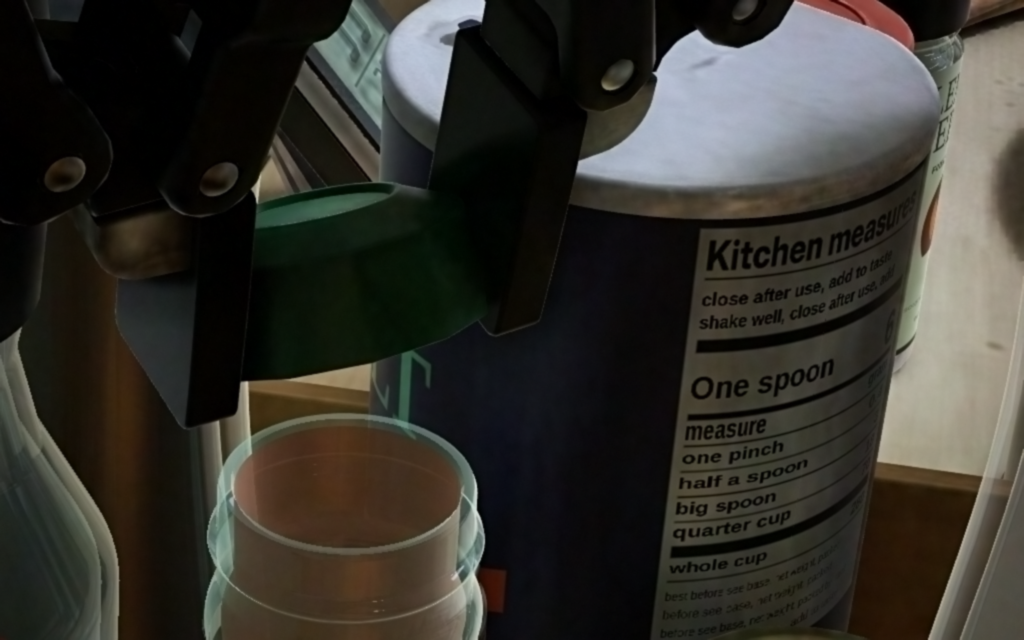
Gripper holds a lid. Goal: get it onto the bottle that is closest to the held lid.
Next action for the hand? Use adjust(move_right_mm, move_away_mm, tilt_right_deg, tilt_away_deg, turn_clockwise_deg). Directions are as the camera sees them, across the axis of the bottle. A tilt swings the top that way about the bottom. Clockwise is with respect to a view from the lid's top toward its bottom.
adjust(2.2, -2.1, 13, -17, 0)
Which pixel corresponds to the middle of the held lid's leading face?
(336,335)
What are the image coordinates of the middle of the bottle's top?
(348,480)
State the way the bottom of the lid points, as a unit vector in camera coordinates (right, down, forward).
[0.18, 0.96, 0.22]
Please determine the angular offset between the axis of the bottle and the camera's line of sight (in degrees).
56
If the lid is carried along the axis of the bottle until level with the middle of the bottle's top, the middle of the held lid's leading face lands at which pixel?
(332,471)
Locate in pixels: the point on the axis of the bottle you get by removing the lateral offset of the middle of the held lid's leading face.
(352,343)
